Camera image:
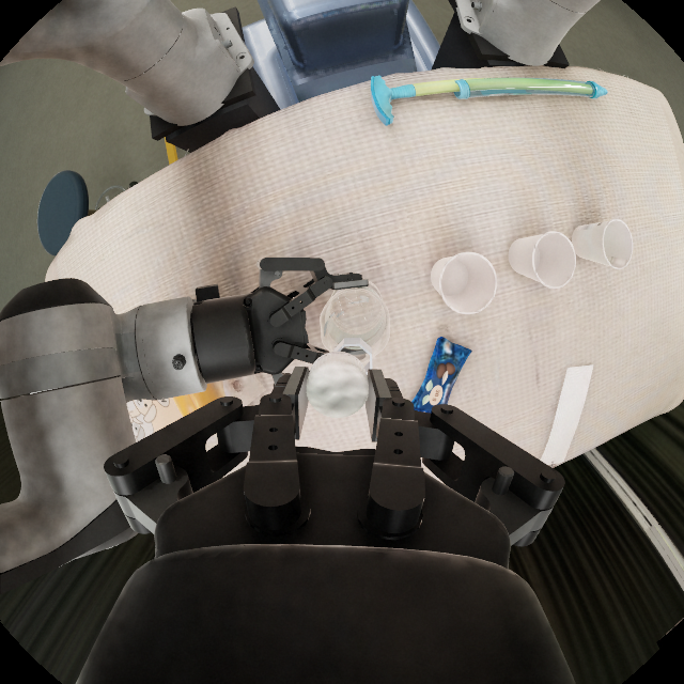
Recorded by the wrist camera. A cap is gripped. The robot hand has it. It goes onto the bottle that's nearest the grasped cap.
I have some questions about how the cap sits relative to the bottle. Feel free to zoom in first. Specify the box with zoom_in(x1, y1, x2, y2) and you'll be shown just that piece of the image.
zoom_in(270, 320, 390, 440)
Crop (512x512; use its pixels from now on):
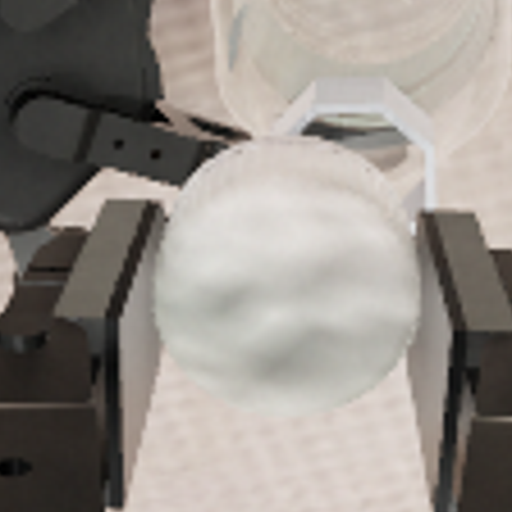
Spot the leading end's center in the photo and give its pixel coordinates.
[288, 250]
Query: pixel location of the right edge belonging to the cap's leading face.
[410, 263]
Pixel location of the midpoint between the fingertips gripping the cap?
[286, 299]
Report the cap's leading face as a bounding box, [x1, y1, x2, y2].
[165, 134, 411, 358]
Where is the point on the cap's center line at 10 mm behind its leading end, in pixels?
[287, 282]
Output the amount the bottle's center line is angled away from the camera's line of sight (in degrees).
21
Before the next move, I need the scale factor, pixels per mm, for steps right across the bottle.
6.9
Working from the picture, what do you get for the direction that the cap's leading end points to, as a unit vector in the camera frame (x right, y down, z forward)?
[0.00, -0.27, 0.96]
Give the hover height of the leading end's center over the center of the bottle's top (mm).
25.5
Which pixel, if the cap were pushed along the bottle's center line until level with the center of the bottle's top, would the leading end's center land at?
[301, 178]
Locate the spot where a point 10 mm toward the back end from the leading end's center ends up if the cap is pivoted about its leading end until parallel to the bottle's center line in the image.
[282, 284]
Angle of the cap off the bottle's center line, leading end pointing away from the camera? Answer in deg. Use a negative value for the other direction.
2
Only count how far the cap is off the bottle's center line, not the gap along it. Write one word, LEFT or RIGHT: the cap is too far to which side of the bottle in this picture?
LEFT
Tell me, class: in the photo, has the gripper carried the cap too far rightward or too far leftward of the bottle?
It has carried it too far leftward.
